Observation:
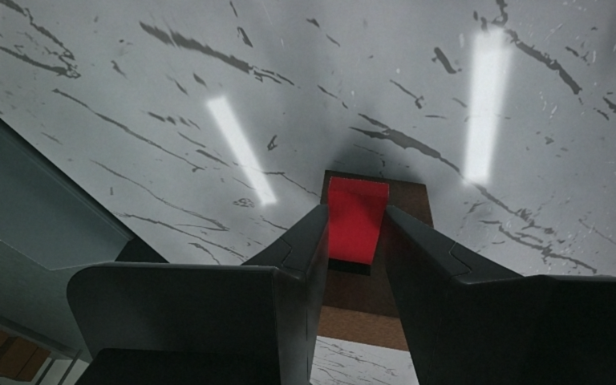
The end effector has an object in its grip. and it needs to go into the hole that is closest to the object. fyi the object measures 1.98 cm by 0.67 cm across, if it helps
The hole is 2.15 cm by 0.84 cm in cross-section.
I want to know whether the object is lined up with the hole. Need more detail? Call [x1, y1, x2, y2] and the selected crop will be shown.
[310, 150, 460, 300]
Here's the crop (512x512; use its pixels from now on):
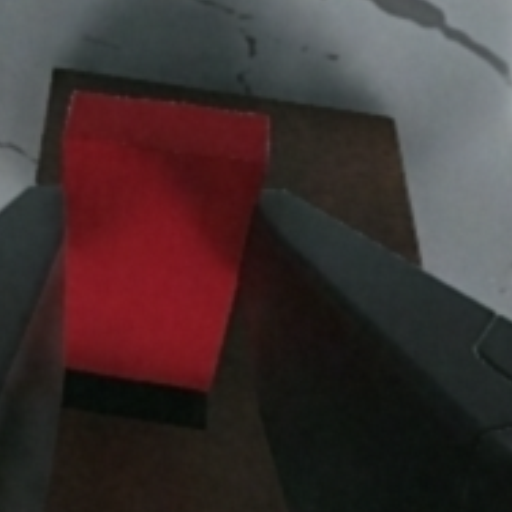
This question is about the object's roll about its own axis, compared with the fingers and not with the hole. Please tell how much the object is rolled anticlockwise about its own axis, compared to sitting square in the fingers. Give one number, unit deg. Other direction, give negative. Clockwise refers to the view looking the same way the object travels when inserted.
-8.6
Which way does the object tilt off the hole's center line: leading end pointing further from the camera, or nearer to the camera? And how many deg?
further, 4.5 deg
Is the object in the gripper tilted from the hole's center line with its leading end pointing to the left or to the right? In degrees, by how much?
right, 4.4 deg
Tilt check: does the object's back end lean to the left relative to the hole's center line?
yes
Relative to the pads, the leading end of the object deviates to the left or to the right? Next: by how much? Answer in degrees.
left, 0.6 deg
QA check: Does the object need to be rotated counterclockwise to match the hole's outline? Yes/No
Yes
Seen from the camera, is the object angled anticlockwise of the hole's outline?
No
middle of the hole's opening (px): (125, 389)
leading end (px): (134, 357)
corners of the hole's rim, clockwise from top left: (49, 350), (206, 375), (206, 430), (42, 404)
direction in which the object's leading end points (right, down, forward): [0.03, 0.67, 0.74]
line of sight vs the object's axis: 31.1 deg
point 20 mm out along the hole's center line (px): (152, 298)
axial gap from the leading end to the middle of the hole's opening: 7 mm
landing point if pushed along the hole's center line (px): (126, 385)
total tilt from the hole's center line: 6.3 deg
